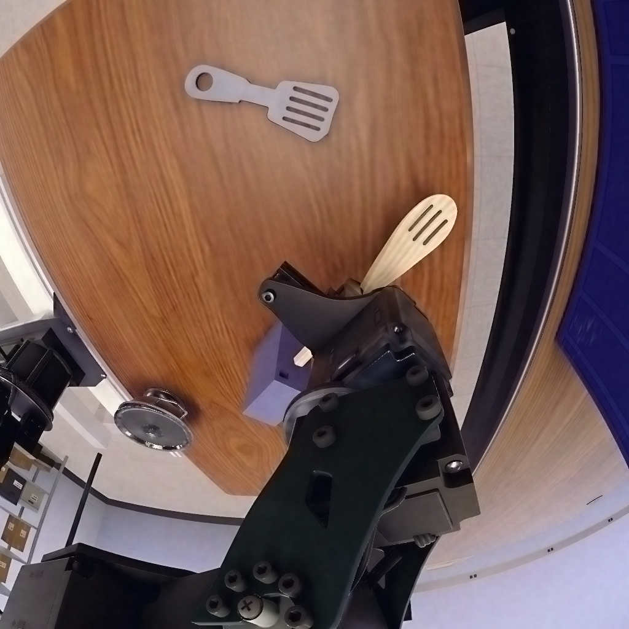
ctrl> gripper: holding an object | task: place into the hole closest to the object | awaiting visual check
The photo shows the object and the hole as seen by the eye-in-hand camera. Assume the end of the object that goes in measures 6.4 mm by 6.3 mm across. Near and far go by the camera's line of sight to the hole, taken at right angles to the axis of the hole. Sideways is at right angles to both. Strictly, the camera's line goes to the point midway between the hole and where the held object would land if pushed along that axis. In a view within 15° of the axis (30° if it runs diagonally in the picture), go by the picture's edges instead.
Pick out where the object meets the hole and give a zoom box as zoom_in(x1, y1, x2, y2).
zoom_in(250, 320, 350, 420)
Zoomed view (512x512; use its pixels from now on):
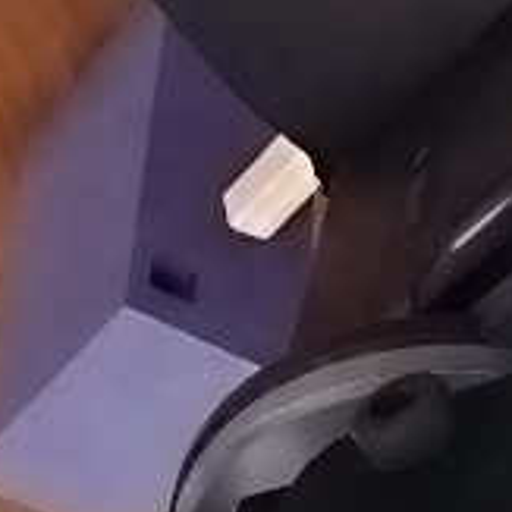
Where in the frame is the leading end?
x=243, y=218
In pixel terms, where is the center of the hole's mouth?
x=174, y=275
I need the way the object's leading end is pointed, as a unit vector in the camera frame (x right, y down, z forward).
[-0.61, 0.68, 0.41]
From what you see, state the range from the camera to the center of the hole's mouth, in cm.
21.8 cm
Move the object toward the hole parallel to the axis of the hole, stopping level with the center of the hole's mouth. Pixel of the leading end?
x=204, y=257
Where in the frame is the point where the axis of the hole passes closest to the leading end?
x=212, y=236
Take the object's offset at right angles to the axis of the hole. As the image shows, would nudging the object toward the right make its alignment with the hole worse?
Yes
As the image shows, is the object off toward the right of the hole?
Yes
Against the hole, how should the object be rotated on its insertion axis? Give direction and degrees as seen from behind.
Clockwise 9.4°
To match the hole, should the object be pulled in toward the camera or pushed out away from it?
Pulled in
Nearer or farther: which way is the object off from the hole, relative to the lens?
Farther
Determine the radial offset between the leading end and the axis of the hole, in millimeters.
7.3 mm
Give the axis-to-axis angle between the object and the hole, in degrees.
5.5 degrees
